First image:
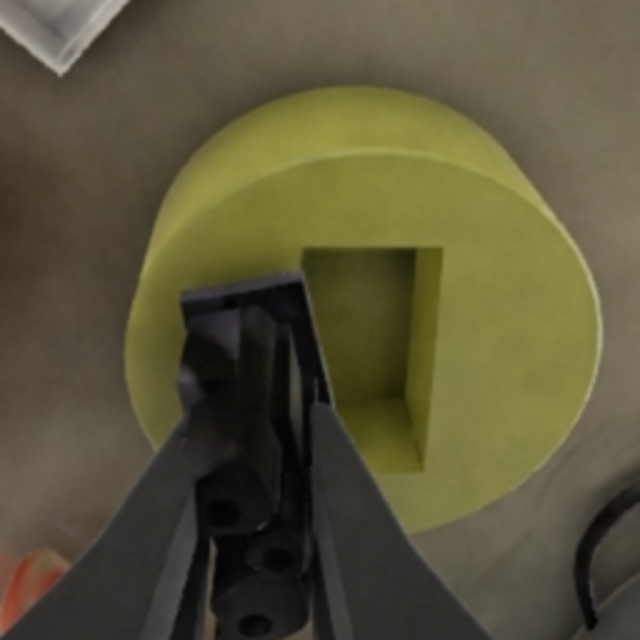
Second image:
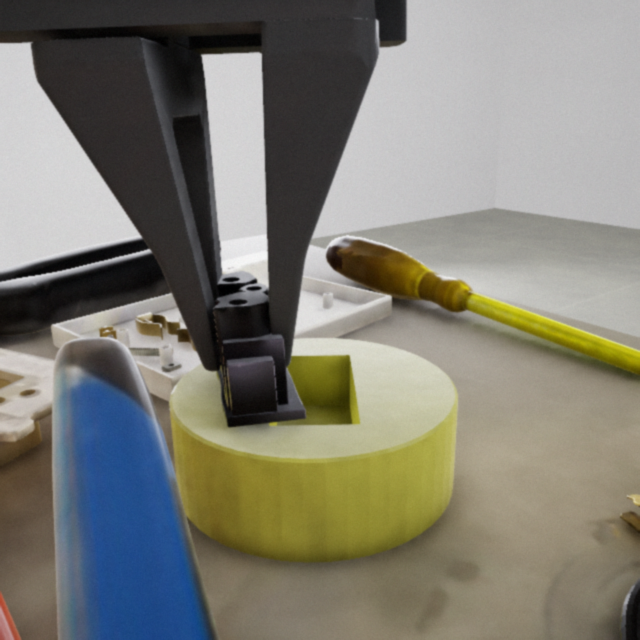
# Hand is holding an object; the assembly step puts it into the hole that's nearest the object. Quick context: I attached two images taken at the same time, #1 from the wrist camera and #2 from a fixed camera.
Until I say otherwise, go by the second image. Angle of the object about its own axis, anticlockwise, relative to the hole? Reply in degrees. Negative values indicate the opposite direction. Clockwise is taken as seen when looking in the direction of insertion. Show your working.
Across its leading end, its midline runs from (219, 391) to (291, 383)
Matched to the hole, that would run from (219, 387) to (292, 386)
So it's rolled about 12° anticlockwise
Answer: 12

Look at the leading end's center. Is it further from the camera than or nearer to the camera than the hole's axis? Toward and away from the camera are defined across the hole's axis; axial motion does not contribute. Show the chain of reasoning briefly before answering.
The second image: leading end at (255, 387), hole at (313, 386)
The first image: leading end at (268, 386), hole at (364, 367)
Let g be the gap along the axis, d the offset away from the second image's camera, and s the offset to the right in the second image
s ≈ -15.1 mm
In the second image it looks 0.0 mm out along the axis: 0.91 g + 0.41 d + 0.02 s = 0.0
In the first image it looks 0.4 mm out along the axis: 0.67 g - 0.74 d + 0.11 s = 0.4
Solving: g = 1.1 mm, d = -1.8 mm
Answer: nearer

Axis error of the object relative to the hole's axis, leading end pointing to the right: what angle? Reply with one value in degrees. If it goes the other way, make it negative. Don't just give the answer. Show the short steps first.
Leading end at (255, 387)
20 mm back along its center line: (252, 314)
If it were straight, that would be at (251, 313)
The difference has a component of 0.1 px to the right
At about 4.04 px/mm, that's 0.1 / 4.04 = 0.0 mm
Its tail end leans asin(0.0 / 20) = 0° that way
Answer: 0

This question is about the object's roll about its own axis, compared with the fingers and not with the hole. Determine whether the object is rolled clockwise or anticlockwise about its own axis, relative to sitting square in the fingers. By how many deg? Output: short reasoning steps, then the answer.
Across its leading end, its midline runs from (219, 391) to (291, 383)
Square in the fingers, that would run from (219, 388) to (292, 386)
So it's rolled about 12° anticlockwise
Answer: anticlockwise, 12°

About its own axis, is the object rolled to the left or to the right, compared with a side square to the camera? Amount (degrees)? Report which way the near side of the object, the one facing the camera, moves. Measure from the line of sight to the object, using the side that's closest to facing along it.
right, 6°
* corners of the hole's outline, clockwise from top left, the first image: (297, 247), (445, 246), (423, 472), (293, 474)
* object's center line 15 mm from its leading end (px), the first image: (269, 470)
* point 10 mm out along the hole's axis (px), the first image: (374, 417)
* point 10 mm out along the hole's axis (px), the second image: (313, 350)
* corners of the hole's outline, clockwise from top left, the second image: (276, 356), (350, 355), (360, 424), (266, 425)
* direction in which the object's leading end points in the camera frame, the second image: [0.01, 0.94, 0.33]
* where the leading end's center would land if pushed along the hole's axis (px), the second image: (255, 391)
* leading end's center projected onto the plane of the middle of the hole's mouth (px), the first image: (268, 381)
